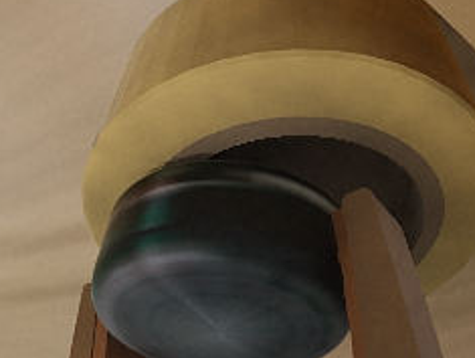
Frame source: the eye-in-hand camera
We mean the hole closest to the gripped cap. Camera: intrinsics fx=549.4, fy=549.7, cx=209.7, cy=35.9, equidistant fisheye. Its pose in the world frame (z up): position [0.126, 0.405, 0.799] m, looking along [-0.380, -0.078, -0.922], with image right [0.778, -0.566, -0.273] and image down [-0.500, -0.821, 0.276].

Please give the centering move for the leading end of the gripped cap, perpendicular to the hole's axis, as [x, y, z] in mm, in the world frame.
[9.4, -4.6, -1.4]

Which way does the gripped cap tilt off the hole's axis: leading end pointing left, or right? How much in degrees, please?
Right, 1°

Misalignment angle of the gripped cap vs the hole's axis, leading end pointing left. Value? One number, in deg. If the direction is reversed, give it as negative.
-1

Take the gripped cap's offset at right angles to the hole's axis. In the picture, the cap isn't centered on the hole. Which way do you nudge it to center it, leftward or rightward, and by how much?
Rightward, 10.4 mm

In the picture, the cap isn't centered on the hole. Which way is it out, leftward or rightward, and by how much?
Leftward, 10.4 mm

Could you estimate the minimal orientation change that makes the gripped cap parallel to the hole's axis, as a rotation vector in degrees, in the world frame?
[1, 1, 0]

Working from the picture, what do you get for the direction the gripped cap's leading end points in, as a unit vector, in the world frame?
[0.01, 0.29, -0.96]

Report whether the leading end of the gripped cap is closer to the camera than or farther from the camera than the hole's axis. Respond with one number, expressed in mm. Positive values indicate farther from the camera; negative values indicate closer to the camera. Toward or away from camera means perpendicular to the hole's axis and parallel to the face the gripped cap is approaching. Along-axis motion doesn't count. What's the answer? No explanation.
1.7

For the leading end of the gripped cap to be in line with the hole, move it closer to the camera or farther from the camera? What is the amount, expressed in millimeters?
Closer, 1.7 mm

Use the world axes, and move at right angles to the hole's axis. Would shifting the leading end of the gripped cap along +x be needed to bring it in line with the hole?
Yes

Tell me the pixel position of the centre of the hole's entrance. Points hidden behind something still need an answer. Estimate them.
[293, 234]

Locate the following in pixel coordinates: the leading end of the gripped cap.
[230, 246]

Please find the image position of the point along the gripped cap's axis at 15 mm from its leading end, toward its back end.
[222, 322]

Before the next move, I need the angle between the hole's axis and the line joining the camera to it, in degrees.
51°

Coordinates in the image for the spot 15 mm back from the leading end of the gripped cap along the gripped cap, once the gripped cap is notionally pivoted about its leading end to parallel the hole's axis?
[223, 323]

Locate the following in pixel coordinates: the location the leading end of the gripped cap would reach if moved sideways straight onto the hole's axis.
[293, 241]

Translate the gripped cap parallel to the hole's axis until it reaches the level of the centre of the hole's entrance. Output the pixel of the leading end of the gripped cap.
[231, 239]
